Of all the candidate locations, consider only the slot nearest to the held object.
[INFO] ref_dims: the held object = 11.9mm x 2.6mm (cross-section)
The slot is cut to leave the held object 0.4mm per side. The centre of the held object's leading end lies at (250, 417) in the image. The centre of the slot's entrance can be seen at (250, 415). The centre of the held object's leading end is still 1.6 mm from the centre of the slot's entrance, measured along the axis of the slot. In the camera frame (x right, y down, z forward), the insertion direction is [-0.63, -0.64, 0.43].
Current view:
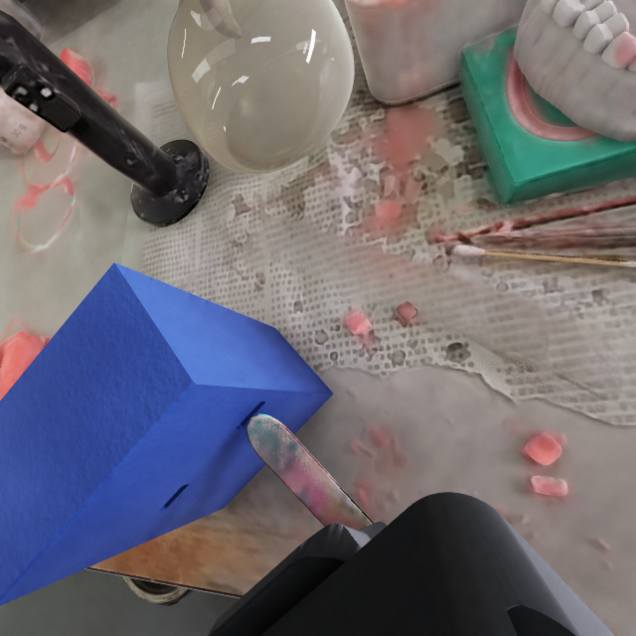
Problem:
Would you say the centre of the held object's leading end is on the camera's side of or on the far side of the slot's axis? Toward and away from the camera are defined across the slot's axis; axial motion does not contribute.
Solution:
camera's side

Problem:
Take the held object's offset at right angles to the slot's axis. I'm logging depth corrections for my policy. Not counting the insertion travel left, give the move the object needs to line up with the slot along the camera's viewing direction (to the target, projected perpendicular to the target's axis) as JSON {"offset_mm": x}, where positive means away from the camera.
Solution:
{"offset_mm": 2.5}

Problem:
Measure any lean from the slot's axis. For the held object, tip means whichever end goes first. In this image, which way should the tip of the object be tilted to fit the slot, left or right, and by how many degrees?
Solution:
Right, 7 degrees

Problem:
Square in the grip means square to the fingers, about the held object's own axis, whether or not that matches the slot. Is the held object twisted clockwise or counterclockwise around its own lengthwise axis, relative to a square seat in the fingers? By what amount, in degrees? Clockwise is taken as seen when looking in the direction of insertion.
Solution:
clockwise, 11°

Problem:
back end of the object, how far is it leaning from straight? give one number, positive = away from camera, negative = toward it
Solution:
+21°

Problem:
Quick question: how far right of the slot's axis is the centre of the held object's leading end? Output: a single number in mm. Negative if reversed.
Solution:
-0.4

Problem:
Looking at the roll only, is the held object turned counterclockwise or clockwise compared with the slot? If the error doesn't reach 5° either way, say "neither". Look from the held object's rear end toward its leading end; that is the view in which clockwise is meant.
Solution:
clockwise
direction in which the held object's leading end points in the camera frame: [-0.69, -0.72, 0.06]
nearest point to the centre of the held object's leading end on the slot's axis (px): (253, 419)
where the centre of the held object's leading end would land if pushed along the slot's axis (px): (247, 413)
